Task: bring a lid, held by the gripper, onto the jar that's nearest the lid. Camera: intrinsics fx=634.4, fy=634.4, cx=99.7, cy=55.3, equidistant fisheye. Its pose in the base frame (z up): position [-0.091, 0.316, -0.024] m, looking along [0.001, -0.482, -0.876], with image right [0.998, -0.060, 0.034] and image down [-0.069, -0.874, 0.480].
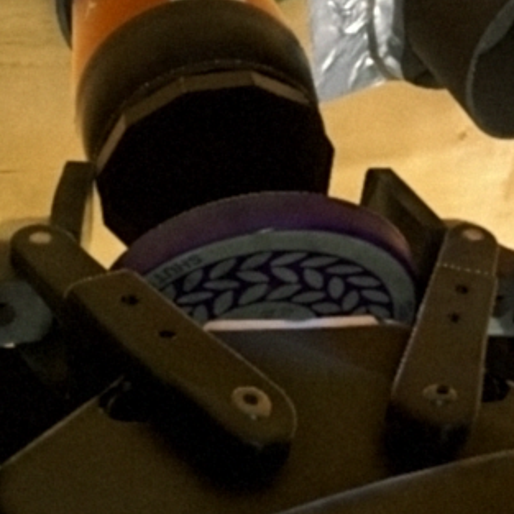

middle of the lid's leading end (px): [256, 313]
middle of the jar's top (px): [220, 189]
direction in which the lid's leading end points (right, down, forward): [0.05, -0.47, 0.88]
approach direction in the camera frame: [-0.03, -0.48, 0.88]
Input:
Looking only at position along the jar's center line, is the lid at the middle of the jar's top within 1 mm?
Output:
no
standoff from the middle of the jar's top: 37.5 mm
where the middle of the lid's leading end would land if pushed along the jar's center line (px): [223, 195]
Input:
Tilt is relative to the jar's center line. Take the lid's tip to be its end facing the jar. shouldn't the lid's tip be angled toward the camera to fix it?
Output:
yes
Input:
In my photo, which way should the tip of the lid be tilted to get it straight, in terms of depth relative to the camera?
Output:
Toward the camera
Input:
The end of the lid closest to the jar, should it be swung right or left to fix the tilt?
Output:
It should be swung left.
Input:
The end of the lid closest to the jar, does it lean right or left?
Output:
It leans right.
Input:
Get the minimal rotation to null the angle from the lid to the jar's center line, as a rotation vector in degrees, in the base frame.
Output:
[1, 5, 0]
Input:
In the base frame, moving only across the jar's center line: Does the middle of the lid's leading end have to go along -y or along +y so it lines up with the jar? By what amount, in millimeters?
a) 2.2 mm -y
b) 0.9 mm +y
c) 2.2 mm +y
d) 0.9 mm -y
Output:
c
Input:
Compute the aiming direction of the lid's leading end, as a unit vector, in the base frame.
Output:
[0.08, -0.02, -1.00]
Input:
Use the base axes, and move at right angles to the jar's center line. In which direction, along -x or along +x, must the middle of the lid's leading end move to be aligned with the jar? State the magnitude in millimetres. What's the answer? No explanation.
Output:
-x, 1.1 mm
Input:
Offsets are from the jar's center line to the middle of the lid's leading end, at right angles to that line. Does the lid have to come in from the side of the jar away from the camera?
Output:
Yes
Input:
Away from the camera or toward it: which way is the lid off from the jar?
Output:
away
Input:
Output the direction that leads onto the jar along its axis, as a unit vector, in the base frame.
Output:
[0.00, 0.00, -1.00]
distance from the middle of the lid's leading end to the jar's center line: 2.5 mm
